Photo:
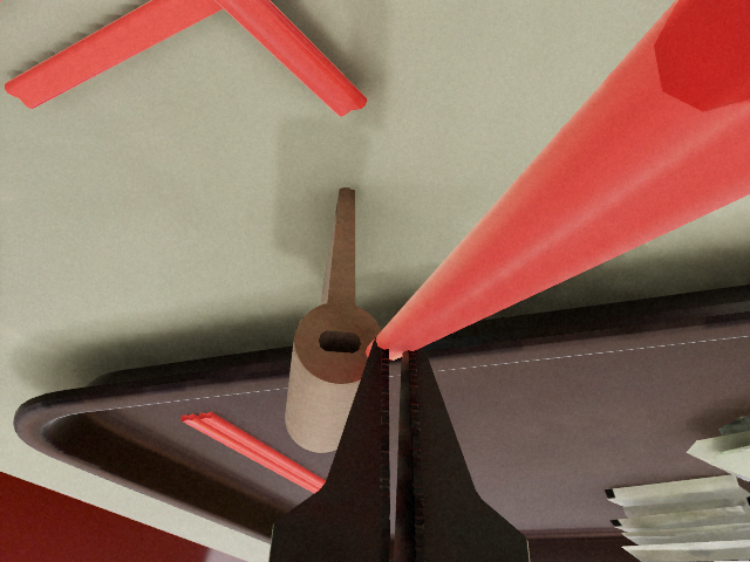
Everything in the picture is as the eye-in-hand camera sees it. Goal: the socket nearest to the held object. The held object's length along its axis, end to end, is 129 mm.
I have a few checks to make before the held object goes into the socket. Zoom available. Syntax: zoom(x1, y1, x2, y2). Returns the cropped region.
zoom(300, 180, 490, 370)
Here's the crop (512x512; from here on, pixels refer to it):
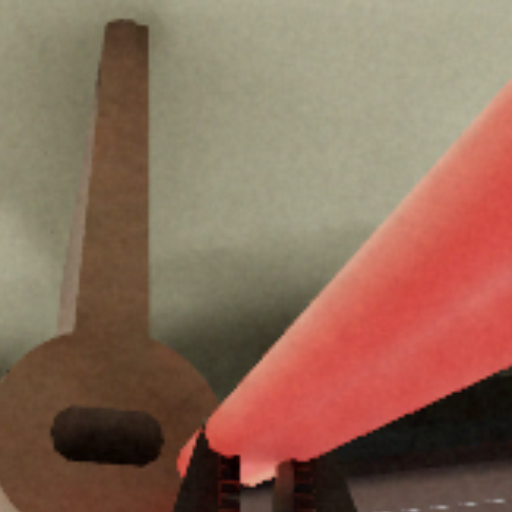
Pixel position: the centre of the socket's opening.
(107, 436)
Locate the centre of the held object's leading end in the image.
(223, 464)
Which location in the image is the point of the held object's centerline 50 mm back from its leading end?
(302, 408)
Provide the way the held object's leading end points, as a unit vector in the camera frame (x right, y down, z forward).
[-0.06, 0.15, 0.99]
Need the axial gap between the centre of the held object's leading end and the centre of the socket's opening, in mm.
1.5 mm
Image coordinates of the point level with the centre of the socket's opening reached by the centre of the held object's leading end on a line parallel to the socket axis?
(220, 473)
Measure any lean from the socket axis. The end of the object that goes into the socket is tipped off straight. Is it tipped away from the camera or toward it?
away
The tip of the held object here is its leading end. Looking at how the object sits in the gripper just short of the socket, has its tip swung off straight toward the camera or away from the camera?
Its tip has swung 21° away from the camera.
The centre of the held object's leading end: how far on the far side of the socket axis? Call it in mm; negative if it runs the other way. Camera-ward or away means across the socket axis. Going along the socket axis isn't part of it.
-0.2
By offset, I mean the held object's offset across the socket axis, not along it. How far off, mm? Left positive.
-8.4 mm
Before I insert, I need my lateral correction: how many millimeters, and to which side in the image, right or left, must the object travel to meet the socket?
8.4 mm, left
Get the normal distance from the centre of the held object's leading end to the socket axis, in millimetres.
8.4 mm
